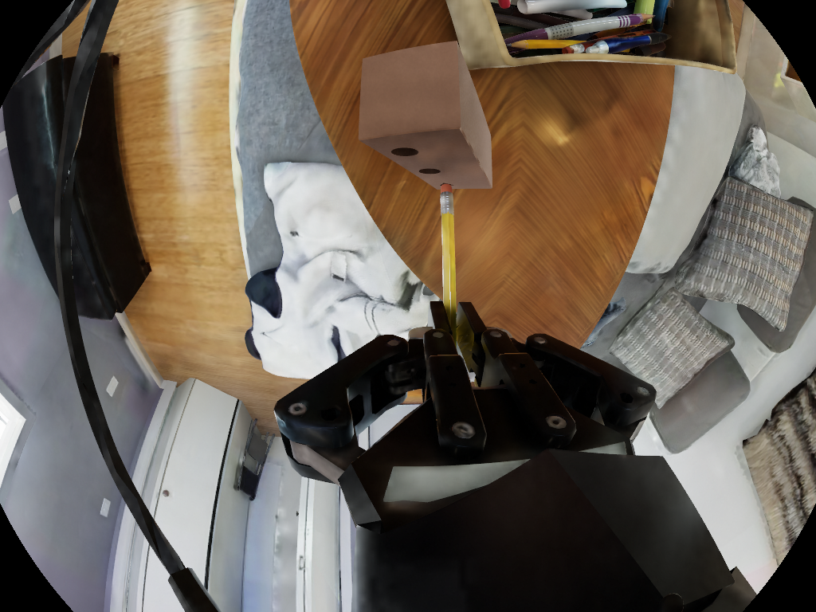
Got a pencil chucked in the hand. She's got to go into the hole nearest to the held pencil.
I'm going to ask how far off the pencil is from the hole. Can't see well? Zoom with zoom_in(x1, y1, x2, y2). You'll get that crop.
zoom_in(380, 140, 480, 240)
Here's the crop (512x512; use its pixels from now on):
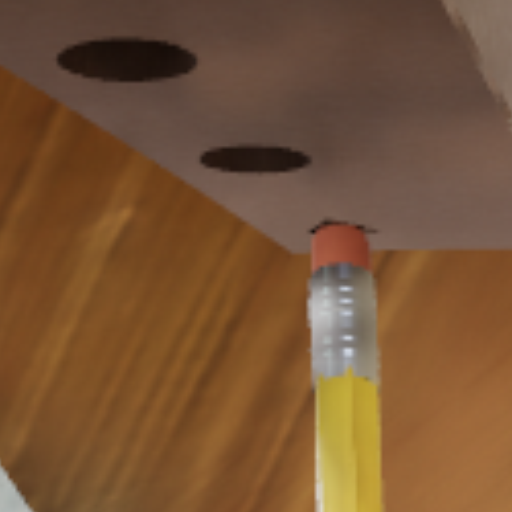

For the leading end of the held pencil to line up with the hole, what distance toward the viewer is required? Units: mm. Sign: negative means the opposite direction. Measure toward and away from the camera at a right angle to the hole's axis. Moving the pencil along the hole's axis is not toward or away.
-1

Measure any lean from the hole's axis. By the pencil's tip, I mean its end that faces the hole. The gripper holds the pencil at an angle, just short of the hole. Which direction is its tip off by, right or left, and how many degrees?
Left, 2 degrees

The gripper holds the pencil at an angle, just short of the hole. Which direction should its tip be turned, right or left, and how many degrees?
Right, 2 degrees

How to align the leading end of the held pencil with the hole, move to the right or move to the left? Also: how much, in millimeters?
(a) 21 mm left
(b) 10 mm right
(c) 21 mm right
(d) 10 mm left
d

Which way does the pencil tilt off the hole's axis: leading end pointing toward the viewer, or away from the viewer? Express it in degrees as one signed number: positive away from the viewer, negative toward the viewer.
16

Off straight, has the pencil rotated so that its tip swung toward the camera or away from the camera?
Away from the camera
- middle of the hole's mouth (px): x=255, y=160
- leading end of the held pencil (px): x=339, y=235
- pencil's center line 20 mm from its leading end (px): x=345, y=397
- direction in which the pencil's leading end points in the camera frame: [0.01, -1.00, 0.09]
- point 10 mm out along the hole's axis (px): x=254, y=244
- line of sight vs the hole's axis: 76 degrees
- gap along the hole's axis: 9 mm
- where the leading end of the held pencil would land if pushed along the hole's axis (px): x=339, y=159
